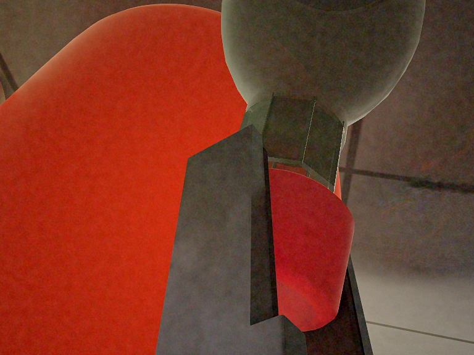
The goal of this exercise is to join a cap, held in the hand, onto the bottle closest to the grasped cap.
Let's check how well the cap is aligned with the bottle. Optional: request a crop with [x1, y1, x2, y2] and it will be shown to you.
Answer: [180, 110, 410, 340]
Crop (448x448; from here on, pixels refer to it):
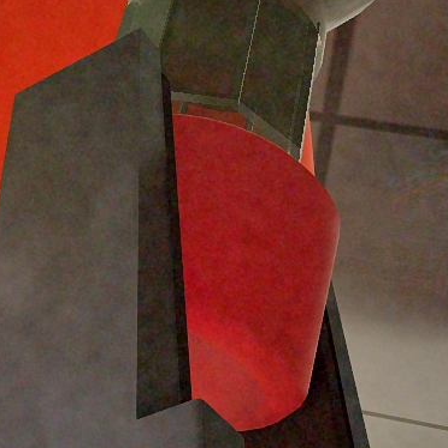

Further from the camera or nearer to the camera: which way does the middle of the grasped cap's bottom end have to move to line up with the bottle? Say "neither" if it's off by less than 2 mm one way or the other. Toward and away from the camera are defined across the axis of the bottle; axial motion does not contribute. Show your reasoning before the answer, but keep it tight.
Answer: Leading end at (204, 191), bottle at (193, 160)
Gap along the axis ≈ 4.1 mm
Pushed straight on, it lands at (210, 163)
Its miss has a component of 0.9 px nearer to the camera
Scale that way ≈ 4.94 px/mm
Offset = 0.9 / 4.94 = 0.2 mm
Final answer: neither

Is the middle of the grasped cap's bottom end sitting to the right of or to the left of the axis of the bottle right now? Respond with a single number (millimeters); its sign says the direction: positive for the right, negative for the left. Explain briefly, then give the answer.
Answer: Leading end at (204, 191), bottle at (193, 160)
Gap along the axis ≈ 4.1 mm
Pushed straight on, it lands at (210, 163)
Its miss has a component of 17.3 px to the right
Scale that way ≈ 8.58 px/mm
Offset = 17.3 / 8.58 = 2.0 mm
Final answer: 2.0

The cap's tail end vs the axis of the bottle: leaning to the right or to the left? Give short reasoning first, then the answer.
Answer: Leading end at (204, 191)
10 mm back along its center line: (182, 264)
If it were straight, that would be at (187, 265)
The difference has a component of 5.9 px to the left
At about 9.23 px/mm, that's 5.9 / 9.23 = 0.6 mm
Its tail end leans asin(0.6 / 10) = 3° that way, so its leading end points to the right
Final answer: Left

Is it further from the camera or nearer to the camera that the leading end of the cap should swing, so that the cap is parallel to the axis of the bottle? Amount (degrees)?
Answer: 1 degree further
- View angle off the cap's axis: 57 degrees
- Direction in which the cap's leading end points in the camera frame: [0.29, -0.77, 0.57]
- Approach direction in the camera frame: [0.23, -0.78, 0.59]
